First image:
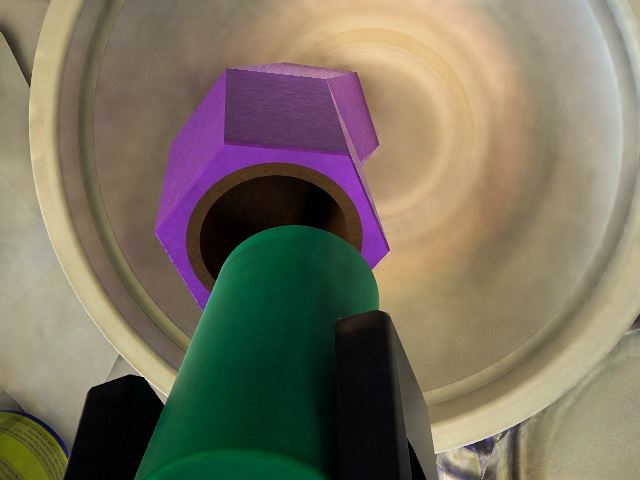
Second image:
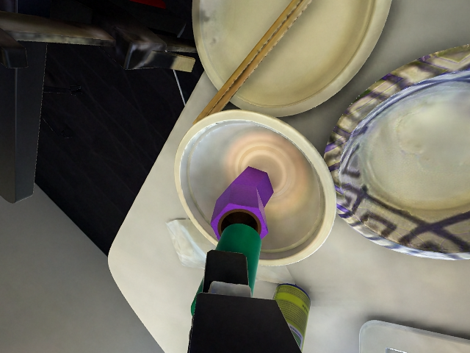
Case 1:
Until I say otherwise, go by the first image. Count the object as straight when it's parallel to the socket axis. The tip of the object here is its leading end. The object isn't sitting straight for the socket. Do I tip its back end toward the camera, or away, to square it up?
Away
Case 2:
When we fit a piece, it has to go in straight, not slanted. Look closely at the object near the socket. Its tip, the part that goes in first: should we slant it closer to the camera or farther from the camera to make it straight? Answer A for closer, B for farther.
A
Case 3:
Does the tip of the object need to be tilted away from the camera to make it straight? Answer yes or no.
no
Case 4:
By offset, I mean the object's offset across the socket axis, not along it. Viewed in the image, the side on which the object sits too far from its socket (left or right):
Right
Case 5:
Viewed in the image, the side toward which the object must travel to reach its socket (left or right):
Left
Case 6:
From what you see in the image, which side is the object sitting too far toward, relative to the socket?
The right
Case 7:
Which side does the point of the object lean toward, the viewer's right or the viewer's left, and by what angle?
The viewer's right, 8.5°
